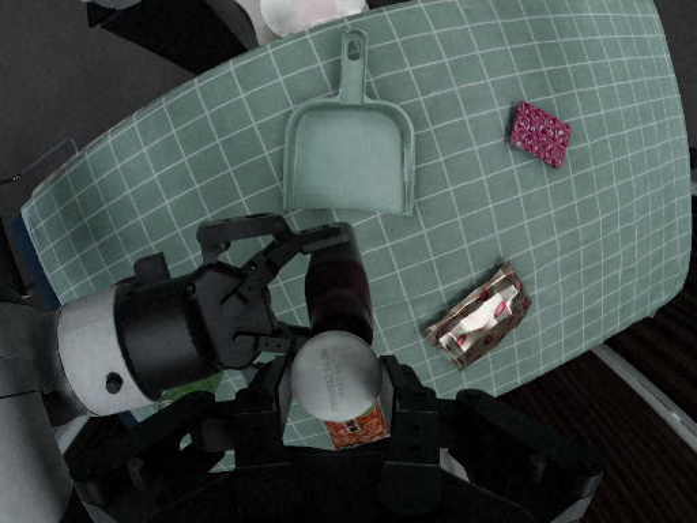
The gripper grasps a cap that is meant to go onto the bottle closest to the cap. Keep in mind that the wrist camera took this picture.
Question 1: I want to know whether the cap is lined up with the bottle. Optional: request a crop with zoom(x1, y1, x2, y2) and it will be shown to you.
zoom(230, 250, 400, 420)
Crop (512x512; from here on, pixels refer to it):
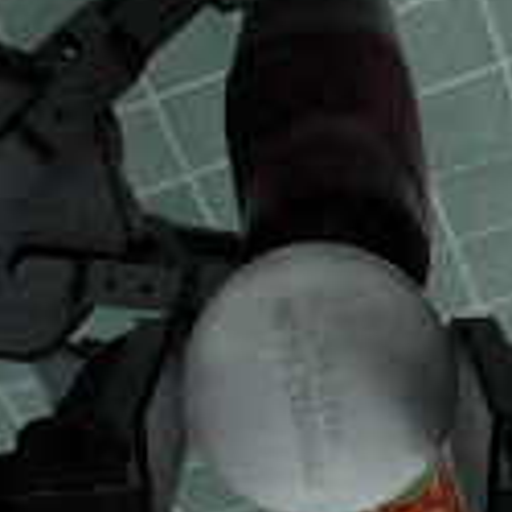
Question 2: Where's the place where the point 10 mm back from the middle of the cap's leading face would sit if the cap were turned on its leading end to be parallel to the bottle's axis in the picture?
(321, 410)
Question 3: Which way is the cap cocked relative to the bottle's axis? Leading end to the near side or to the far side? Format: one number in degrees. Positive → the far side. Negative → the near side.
27
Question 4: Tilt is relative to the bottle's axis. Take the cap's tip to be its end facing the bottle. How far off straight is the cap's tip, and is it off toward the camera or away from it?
27°, away from the camera
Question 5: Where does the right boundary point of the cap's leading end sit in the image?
(449, 363)
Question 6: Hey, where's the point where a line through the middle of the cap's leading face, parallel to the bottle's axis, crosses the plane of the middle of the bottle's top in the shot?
(316, 281)
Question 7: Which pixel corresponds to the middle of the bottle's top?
(334, 266)
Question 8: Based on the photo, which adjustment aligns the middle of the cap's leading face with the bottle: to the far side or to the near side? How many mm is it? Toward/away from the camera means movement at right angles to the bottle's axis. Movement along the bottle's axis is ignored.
3.2 mm to the near side
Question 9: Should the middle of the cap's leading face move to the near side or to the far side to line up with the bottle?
near side
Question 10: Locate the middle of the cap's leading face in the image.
(319, 370)
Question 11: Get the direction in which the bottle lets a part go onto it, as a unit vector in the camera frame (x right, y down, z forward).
[-0.05, -0.32, 0.95]
